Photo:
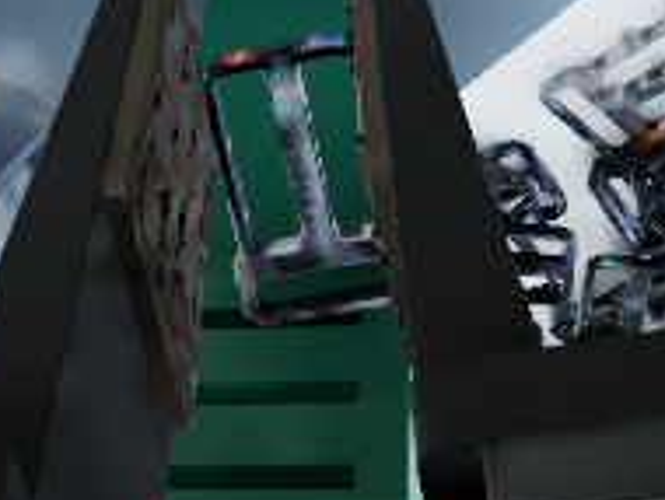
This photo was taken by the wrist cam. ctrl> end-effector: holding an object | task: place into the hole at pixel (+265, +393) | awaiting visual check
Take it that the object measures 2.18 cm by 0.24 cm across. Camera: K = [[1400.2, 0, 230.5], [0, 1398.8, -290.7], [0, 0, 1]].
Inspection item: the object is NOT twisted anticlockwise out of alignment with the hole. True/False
False
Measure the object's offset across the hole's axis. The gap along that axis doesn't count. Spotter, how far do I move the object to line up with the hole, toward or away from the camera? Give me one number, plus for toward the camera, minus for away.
+4 mm
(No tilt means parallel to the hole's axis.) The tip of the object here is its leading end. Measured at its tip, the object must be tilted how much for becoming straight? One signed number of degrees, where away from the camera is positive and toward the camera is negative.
+13°
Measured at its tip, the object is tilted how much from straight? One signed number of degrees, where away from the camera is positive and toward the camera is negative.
-13°
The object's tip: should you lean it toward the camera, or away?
away
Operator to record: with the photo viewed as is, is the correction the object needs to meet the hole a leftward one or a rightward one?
Leftward
